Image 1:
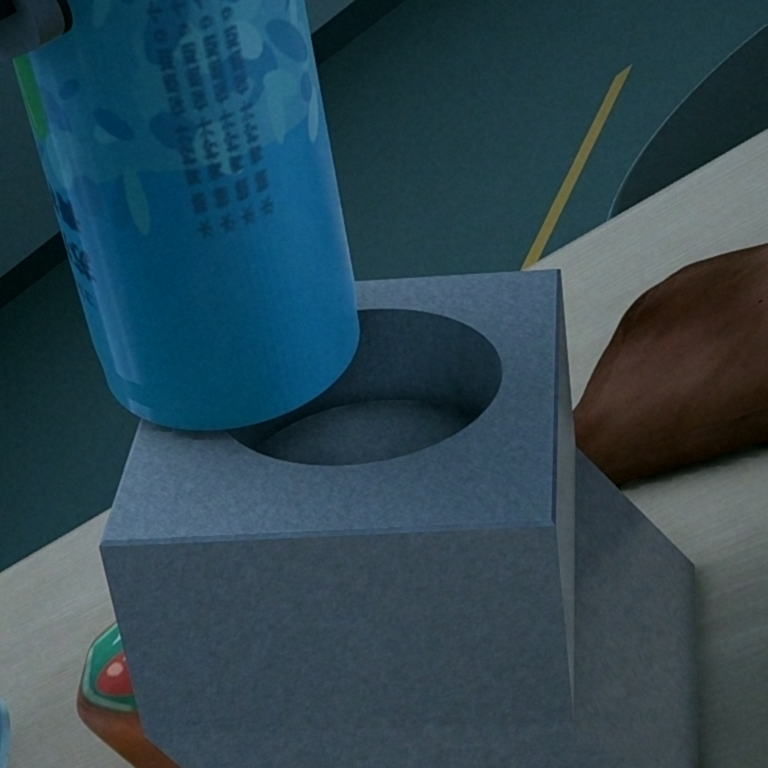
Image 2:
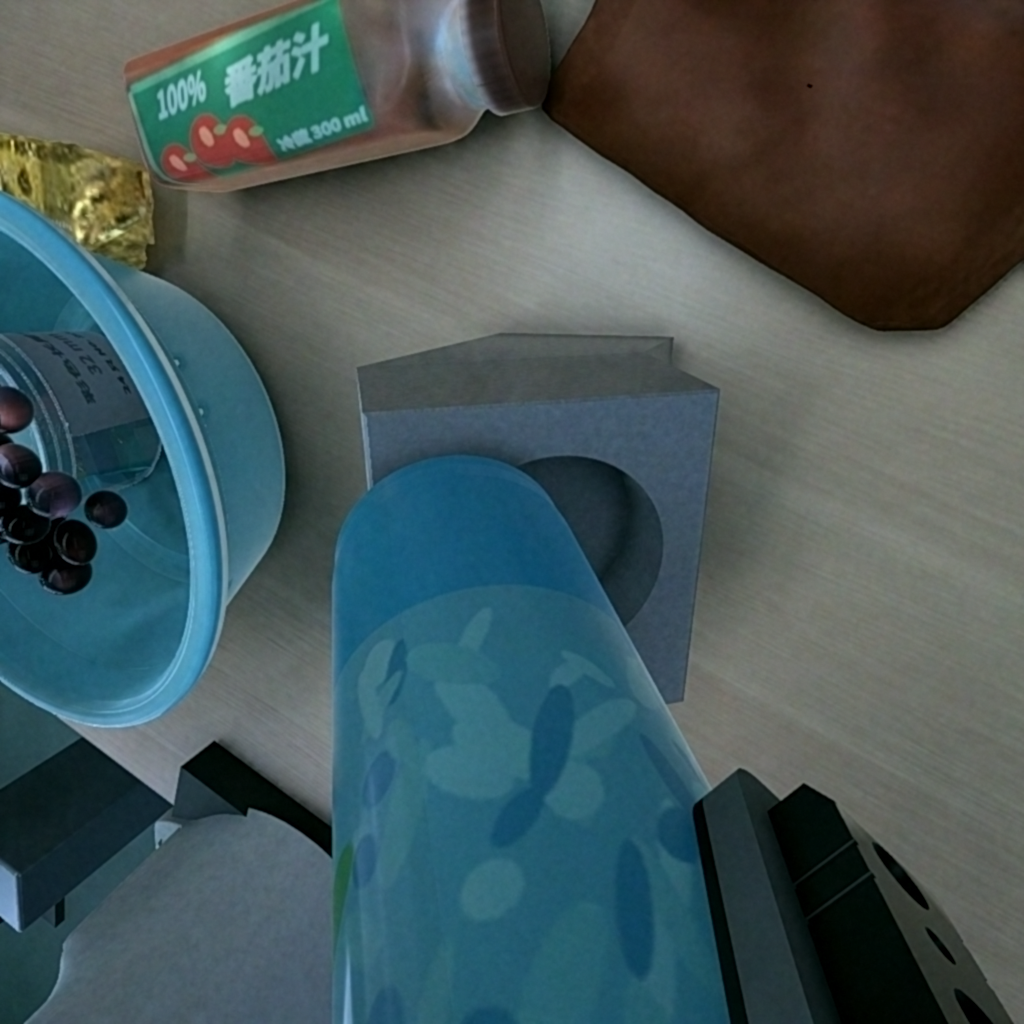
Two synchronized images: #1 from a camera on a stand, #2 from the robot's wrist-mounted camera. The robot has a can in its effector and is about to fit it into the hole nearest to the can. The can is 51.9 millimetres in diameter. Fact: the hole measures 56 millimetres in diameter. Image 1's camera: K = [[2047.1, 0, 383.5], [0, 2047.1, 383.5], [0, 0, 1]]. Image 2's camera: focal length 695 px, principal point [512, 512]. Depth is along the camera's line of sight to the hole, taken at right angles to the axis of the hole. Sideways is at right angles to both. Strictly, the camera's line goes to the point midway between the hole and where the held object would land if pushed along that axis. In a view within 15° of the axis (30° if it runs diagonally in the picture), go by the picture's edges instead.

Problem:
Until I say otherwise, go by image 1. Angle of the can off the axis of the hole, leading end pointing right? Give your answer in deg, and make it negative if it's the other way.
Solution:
+2
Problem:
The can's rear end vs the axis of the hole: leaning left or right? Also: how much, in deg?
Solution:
2° left
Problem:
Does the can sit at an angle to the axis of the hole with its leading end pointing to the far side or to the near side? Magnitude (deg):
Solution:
7° to the far side
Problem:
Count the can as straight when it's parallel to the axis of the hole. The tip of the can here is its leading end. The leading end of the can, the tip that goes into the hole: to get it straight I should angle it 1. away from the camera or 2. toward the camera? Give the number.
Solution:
2
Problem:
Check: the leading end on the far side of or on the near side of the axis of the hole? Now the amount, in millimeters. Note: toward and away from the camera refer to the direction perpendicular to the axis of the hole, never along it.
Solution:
13 mm to the far side
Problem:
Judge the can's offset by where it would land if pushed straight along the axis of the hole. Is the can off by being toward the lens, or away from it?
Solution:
Away from the lens, 13 mm.
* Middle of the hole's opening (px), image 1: [358, 382]
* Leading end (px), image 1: [232, 346]
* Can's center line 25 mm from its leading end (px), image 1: [208, 244]
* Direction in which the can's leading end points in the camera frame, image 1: [0.13, 0.77, 0.63]
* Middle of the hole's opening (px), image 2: [554, 565]
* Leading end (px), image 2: [452, 557]
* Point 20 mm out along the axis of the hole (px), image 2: [580, 609]
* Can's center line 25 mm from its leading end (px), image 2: [471, 630]
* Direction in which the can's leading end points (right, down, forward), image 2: [-0.22, -0.51, 0.84]
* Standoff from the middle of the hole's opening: 5 mm
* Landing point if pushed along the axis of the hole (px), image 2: [449, 547]
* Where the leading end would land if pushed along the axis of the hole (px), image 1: [236, 368]
